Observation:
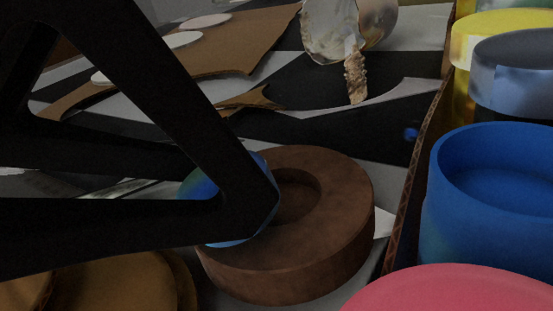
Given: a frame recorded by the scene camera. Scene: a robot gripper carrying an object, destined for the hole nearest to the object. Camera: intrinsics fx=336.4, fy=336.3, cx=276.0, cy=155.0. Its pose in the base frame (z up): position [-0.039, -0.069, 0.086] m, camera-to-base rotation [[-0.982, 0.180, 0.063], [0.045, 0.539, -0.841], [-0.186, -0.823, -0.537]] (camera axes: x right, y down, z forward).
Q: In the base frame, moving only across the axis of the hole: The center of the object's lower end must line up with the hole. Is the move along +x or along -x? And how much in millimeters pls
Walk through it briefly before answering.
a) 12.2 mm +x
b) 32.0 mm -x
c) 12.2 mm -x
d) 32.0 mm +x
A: Move right ≈ 13.7 mm, along [-0.98, -0.18, 0.00]
Move farther from the camera ≈ 6.8 mm, along [0.18, -0.98, 0.00]
x: 13.7 × -0.98 + 6.8 × 0.18 = -12.2 mm
So: c
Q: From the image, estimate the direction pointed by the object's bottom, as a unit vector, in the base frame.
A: [-0.16, -0.05, -0.99]
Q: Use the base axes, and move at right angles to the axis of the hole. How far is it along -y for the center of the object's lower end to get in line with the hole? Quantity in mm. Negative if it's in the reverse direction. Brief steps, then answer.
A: Move right ≈ 13.7 mm, along [-0.98, -0.18, 0.00]
Move farther from the camera ≈ 6.8 mm, along [0.18, -0.98, 0.00]
y: 13.7 × -0.18 + 6.8 × -0.98 = -9.1 mm
So: 9.1
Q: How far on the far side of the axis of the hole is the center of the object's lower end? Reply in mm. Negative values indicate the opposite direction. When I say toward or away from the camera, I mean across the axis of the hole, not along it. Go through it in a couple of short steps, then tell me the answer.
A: Bottom at (236, 208), hole at (277, 194)
Gap along the axis ≈ 4.6 mm
Pushed straight in, it lands at (240, 219)
Its miss has a component of 13.7 px closer to the camera
Scale that way ≈ 2.02 px/mm
Offset = 13.7 / 2.02 = 6.8 mm
So: -6.8
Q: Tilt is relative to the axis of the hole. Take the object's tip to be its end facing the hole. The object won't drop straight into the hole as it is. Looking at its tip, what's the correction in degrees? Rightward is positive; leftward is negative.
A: -9°
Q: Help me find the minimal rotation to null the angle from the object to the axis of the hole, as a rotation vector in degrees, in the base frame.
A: [3, -9, 0]
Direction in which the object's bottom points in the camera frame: [0.34, 0.76, 0.56]
